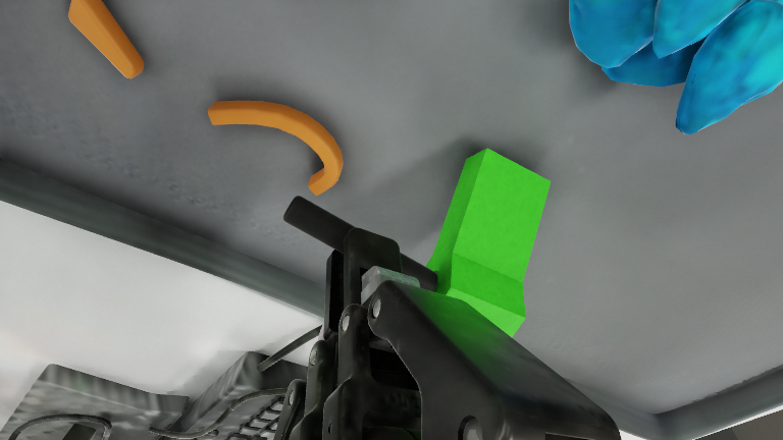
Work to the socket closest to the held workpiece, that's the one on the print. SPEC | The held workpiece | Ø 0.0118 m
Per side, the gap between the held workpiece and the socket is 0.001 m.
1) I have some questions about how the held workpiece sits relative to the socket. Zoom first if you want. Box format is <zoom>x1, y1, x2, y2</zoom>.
<zoom>390, 230, 500, 340</zoom>
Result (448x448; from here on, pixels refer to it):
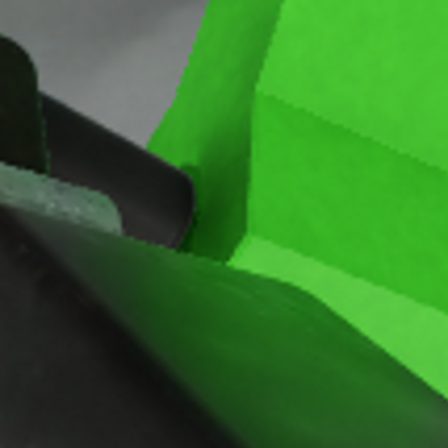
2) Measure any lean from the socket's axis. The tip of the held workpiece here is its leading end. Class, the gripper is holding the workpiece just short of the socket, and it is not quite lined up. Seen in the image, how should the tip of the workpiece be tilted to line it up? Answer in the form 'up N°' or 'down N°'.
up 7°
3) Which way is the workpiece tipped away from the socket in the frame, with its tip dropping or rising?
dropping
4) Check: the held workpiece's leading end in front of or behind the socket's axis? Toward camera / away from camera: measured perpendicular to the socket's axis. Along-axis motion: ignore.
in front
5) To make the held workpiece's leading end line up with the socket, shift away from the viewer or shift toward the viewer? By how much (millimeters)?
away, 6.5 mm
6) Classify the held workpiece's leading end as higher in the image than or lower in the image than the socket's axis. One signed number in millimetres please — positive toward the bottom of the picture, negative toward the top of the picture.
0.4
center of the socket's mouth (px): (168, 223)
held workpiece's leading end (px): (170, 228)
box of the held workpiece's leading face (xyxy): [139, 179, 203, 279]
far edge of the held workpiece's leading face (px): (152, 221)
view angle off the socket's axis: 67 degrees
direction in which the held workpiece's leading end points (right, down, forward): [0.85, 0.49, 0.20]
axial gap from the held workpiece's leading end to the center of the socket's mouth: 2.3 mm
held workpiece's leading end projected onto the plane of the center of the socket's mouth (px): (189, 236)
